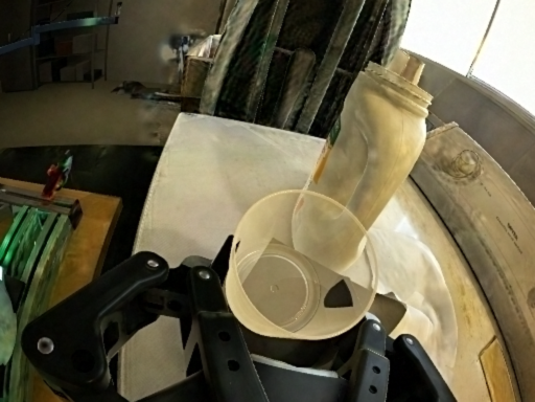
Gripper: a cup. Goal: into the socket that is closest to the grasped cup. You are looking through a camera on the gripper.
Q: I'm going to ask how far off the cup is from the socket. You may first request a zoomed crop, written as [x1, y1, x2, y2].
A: [150, 162, 390, 402]
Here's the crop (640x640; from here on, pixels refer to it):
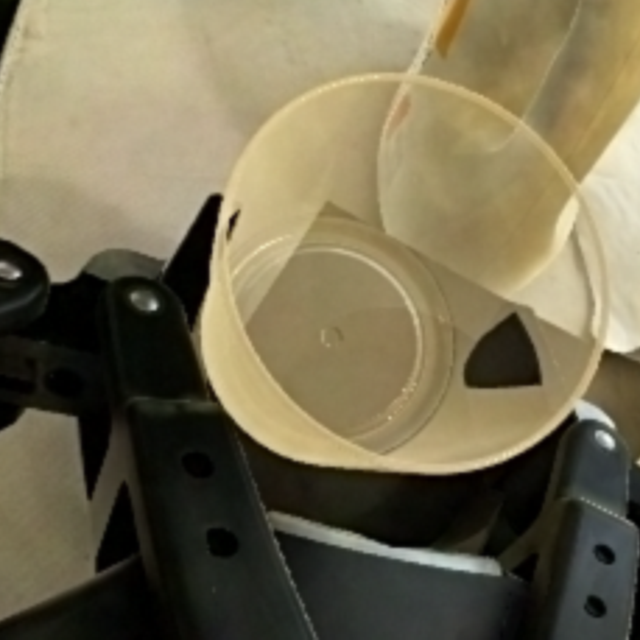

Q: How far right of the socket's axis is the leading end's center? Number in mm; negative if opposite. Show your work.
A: Leading end at (329, 338), socket at (410, 422)
Gap along the axis ≈ 8.3 mm
Pushed straight in, it lands at (319, 352)
Its miss has a component of 88.3 px left
Scale that way ≈ 3.92 px/mm
Offset = 88.3 / 3.92 = 22.5 mm
Answer: -22.5

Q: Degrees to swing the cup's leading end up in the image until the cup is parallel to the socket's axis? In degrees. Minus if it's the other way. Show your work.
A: Leading end at (329, 338)
50 mm back along its center line: (414, 271)
If it were straight, that would be at (418, 215)
The difference has a component of 54.4 px down in the image
At about 4.97 px/mm, that's 54.4 / 4.97 = 10.9 mm
Its rear end leans asin(10.9 / 50) = 13° that way, so its leading end points up in the image
Answer: -13

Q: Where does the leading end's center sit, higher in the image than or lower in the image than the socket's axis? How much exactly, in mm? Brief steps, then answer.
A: Leading end at (329, 338), socket at (410, 422)
Gap along the axis ≈ 8.3 mm
Pushed straight in, it lands at (319, 352)
Its miss has a component of 63.7 px up in the image
Scale that way ≈ 3.76 px/mm
Offset = 63.7 / 3.76 = 16.9 mm
Answer: 16.9 mm higher
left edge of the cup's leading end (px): (205, 321)
